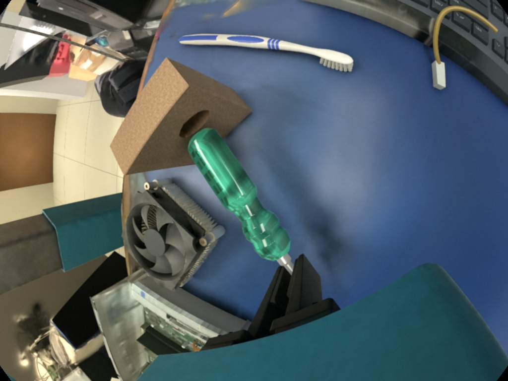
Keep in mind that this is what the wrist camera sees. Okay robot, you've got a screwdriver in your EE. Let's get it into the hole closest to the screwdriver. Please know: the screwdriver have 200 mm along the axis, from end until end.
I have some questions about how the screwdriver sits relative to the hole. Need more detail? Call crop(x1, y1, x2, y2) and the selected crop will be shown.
crop(130, 80, 290, 240)
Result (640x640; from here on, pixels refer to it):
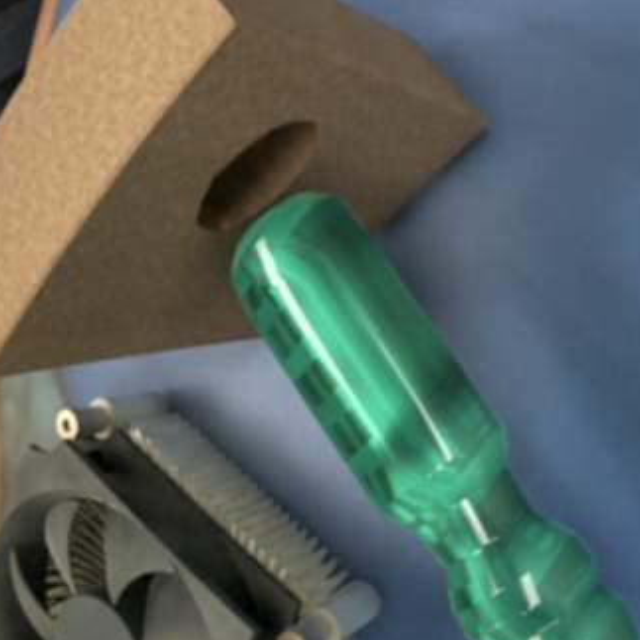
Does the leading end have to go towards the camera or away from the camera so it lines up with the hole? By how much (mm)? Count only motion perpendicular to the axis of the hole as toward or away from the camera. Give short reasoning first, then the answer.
Leading end at [273, 225], hole at [257, 176]
Gap along the axis ≈ 4.7 mm
Pushed straight in, it lands at [259, 205]
Its miss has a component of 24.4 px away from the camera
Scale that way ≈ 2.67 px/mm
Offset = 24.4 / 2.67 = 9.1 mm
Answer: 9.1 mm towards
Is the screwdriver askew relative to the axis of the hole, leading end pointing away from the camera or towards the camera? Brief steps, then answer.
If it were straight, the screwdriver would be seen about 65° from end-on
It's seen about 69° from end-on
Its back end leans 69 - 65 = 4° away from the camera, so its leading end points towards the camera
Answer: towards
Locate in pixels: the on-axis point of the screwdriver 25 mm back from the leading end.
[354, 340]
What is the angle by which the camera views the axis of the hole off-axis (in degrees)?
62
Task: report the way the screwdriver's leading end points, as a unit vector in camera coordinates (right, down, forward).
[-0.58, -0.81, 0.01]
